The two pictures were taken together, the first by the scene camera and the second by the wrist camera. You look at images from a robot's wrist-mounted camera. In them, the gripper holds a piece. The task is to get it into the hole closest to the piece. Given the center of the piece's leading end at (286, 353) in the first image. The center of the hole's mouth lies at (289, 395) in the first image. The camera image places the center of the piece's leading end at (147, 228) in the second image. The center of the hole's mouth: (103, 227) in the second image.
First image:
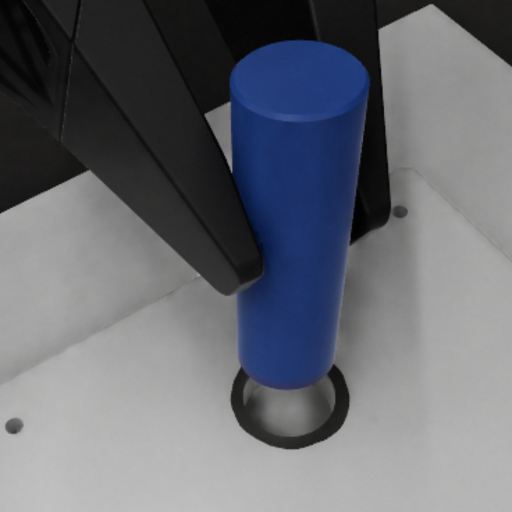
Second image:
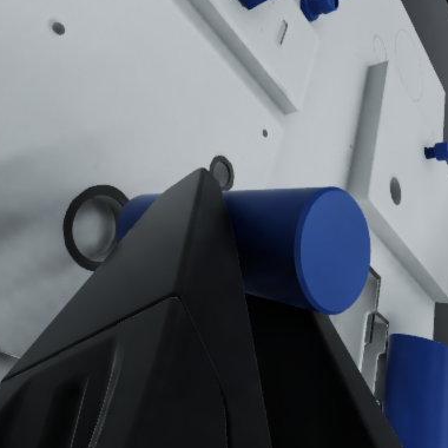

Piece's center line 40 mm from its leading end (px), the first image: (296, 146)
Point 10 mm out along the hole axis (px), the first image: (291, 367)
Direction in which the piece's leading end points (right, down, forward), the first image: [0.03, 0.58, 0.82]
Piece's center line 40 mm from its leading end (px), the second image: (280, 243)
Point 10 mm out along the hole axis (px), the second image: (124, 227)
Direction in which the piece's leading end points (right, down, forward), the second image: [-0.59, 0.09, 0.81]
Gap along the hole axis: 16.8 mm
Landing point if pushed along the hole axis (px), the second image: (109, 229)
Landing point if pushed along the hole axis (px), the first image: (283, 402)
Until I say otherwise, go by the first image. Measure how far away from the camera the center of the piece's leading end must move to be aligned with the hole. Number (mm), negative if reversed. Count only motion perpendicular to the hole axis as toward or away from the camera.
1.5
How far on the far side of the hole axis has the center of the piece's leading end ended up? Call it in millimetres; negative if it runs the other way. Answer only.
-1.5
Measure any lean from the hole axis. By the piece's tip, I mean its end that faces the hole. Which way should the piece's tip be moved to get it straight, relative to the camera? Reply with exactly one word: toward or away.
away
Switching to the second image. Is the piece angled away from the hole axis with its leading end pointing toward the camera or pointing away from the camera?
Away
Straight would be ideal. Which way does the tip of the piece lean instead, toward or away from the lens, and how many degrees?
Away from the lens, 7°
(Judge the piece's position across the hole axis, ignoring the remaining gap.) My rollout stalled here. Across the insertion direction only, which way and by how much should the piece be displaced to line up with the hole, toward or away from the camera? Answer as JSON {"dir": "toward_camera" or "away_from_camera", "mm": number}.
{"dir": "toward_camera", "mm": 1.8}
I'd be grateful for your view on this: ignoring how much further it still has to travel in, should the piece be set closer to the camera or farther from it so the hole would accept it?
closer
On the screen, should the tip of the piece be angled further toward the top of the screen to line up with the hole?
No
